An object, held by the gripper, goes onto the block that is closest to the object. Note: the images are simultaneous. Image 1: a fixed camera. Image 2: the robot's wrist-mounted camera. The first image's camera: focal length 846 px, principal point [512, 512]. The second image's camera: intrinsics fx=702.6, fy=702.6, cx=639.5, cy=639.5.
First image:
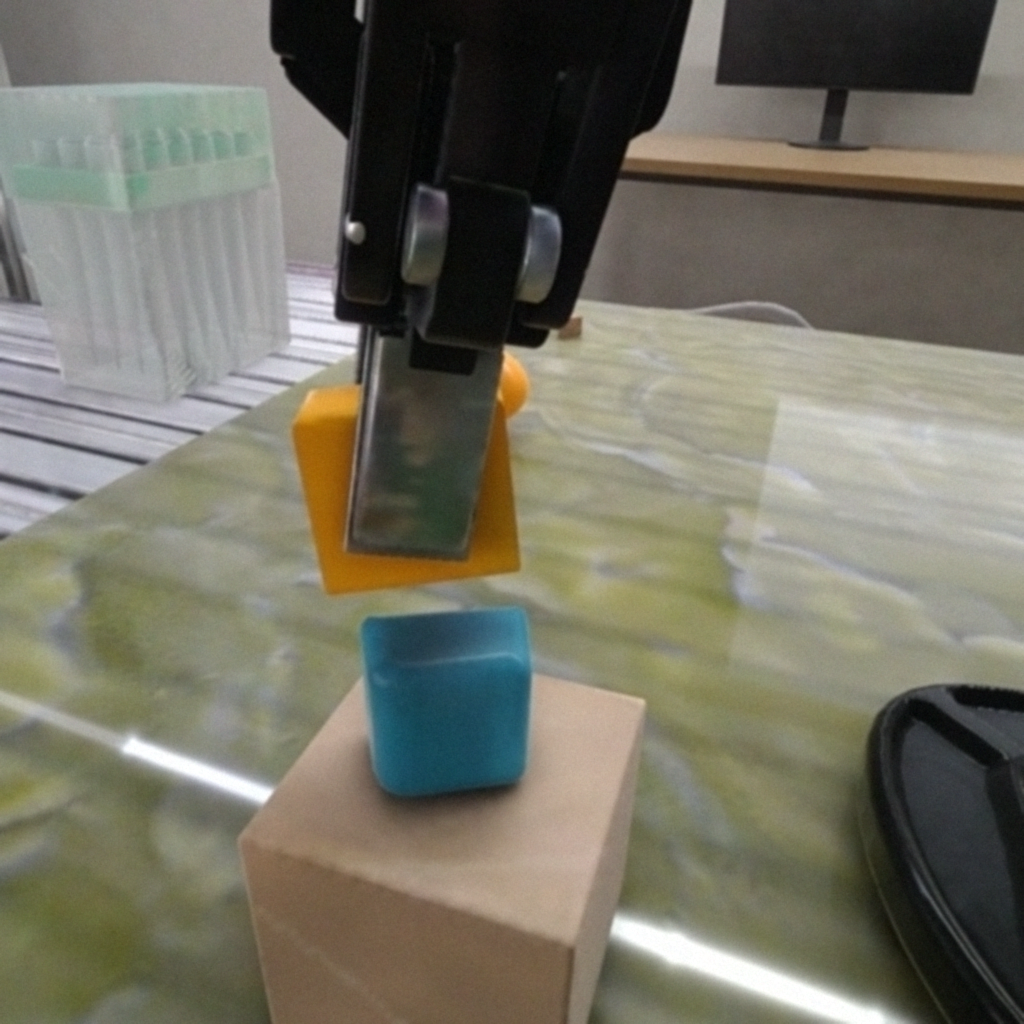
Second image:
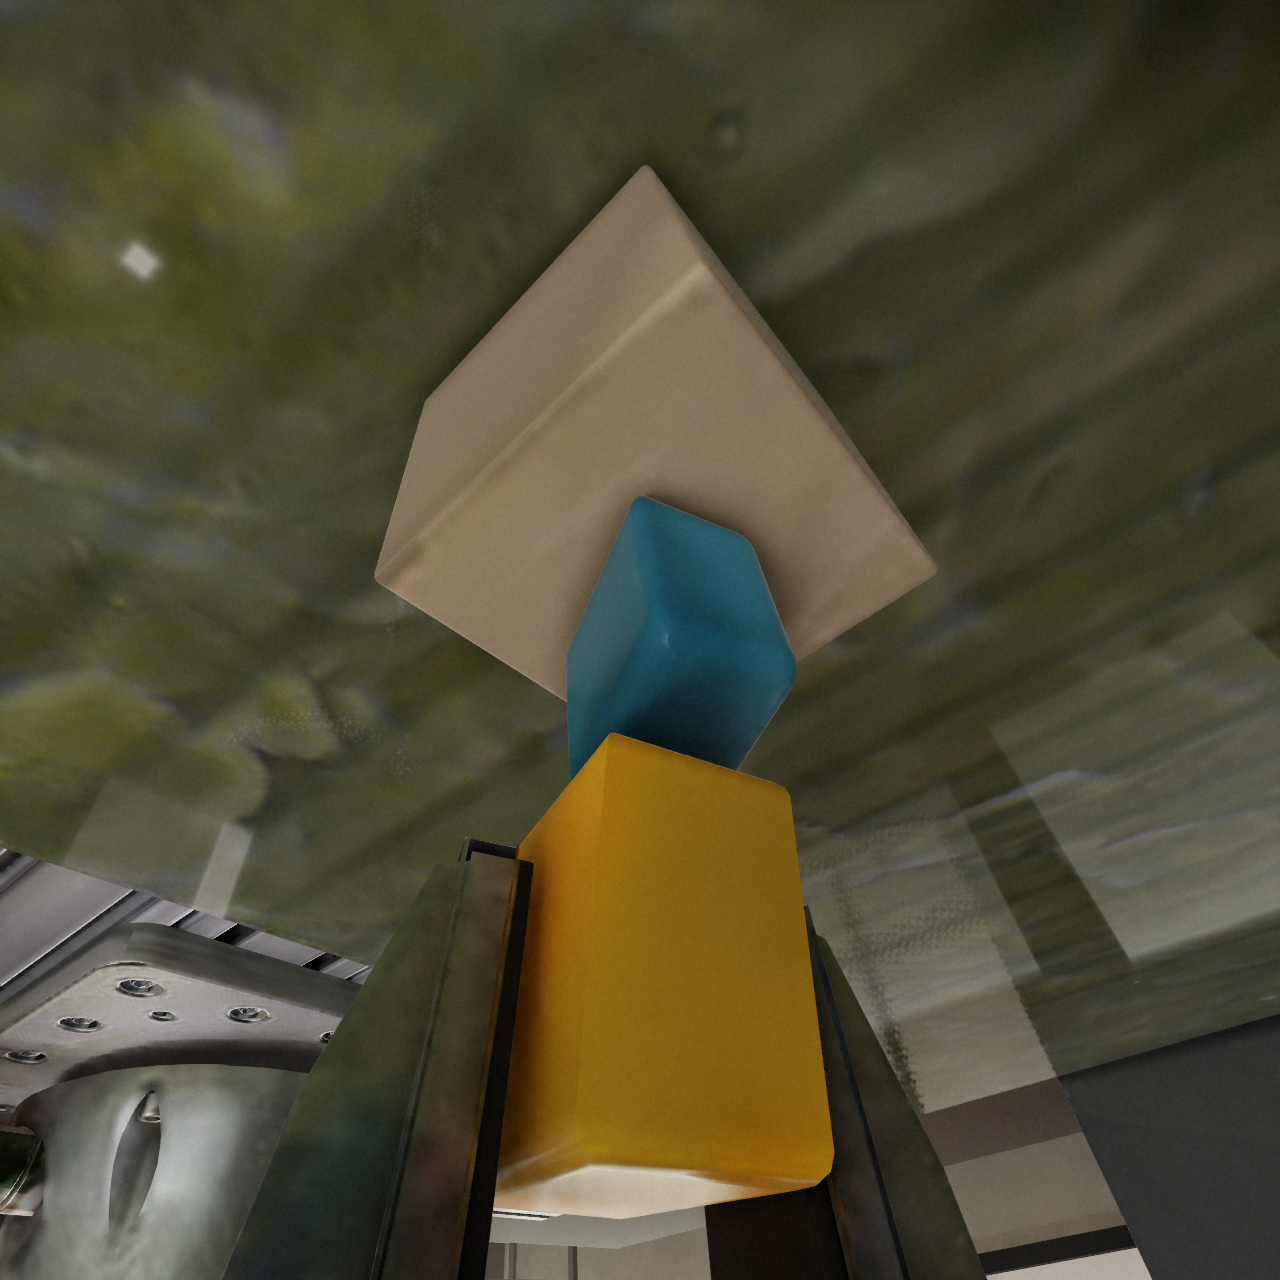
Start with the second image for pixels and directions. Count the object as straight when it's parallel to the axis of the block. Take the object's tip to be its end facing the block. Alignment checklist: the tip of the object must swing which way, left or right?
left

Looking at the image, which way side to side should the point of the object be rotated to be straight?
Left

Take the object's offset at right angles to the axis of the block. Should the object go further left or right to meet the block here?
right

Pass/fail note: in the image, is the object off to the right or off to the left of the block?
Off to the left

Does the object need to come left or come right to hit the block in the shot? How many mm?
Right, 8.5 mm

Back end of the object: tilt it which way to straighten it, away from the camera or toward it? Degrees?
Toward the camera, 3°
